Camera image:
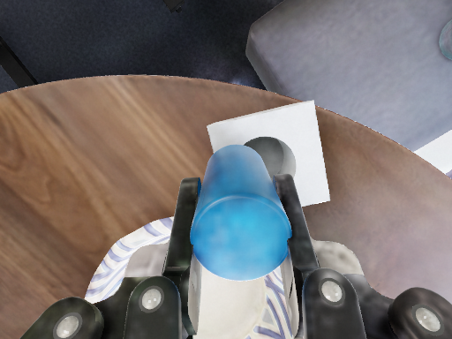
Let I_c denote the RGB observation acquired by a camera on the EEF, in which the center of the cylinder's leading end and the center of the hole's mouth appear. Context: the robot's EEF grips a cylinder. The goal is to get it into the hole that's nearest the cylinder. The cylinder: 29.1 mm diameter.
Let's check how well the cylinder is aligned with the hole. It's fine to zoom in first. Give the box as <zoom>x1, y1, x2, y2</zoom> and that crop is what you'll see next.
<zoom>90, 60, 310, 280</zoom>
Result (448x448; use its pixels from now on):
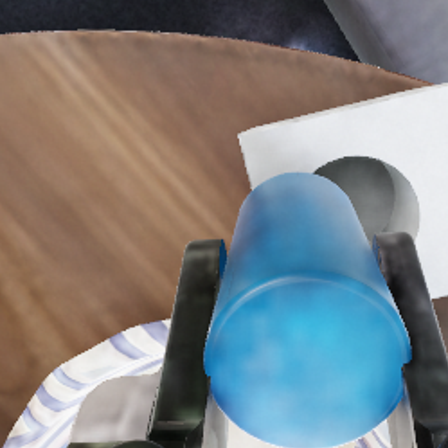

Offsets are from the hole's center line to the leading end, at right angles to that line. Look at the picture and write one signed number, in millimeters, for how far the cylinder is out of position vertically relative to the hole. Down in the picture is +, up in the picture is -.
+1.3 mm

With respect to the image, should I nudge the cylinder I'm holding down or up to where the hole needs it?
up

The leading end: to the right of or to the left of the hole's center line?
left

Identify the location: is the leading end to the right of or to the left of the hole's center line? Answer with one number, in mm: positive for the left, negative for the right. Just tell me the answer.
+14.9

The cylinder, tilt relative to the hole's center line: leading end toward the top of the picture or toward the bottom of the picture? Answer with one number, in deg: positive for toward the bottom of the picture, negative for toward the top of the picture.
-7

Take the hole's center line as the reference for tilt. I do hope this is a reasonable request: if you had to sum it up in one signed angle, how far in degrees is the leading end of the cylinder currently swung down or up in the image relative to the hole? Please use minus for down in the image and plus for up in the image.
+7°

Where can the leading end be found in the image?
[296, 228]

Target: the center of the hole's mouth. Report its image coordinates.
[355, 219]

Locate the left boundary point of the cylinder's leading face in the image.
[237, 228]

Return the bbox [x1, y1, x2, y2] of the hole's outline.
[291, 155, 419, 280]

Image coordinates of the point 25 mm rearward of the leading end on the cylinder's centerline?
[299, 269]

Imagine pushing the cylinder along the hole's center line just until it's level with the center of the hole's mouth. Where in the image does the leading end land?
[296, 224]

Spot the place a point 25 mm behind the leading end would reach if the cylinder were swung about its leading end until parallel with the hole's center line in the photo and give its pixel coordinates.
[298, 255]
